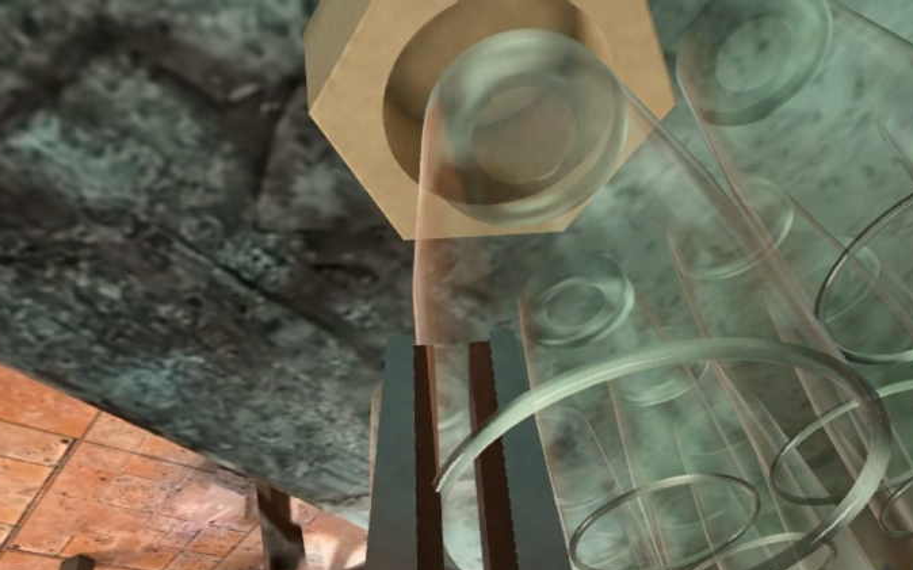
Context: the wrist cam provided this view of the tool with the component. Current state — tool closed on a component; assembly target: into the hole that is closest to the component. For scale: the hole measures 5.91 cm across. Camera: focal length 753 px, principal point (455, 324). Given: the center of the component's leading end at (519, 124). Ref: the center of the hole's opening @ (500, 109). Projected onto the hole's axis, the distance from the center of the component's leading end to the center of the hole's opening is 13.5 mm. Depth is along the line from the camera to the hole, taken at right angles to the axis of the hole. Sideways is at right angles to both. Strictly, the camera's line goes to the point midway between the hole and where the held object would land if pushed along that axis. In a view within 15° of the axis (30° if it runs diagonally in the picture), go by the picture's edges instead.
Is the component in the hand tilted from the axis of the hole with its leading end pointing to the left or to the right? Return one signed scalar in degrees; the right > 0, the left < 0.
1

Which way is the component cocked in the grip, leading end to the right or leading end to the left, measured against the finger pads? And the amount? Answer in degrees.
left, 3°

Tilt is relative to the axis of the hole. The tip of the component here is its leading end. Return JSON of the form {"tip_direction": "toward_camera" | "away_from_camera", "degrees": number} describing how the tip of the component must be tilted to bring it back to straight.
{"tip_direction": "toward_camera", "degrees": 5}

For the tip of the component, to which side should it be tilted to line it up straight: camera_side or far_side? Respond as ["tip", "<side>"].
["tip", "camera_side"]

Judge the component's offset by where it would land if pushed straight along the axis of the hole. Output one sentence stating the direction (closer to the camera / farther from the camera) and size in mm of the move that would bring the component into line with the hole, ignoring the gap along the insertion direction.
Move it 2.8 mm farther from the camera.

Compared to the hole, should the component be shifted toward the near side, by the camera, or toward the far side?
Toward the far side, 2.8 mm.

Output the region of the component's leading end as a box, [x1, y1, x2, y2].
[423, 27, 614, 206]

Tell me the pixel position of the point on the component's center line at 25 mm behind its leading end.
(540, 181)

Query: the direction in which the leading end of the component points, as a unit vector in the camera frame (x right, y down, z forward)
[-0.11, -0.67, 0.73]

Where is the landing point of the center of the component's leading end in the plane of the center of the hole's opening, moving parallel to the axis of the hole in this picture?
(507, 95)

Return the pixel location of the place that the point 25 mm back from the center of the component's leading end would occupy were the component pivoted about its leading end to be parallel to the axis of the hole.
(546, 187)
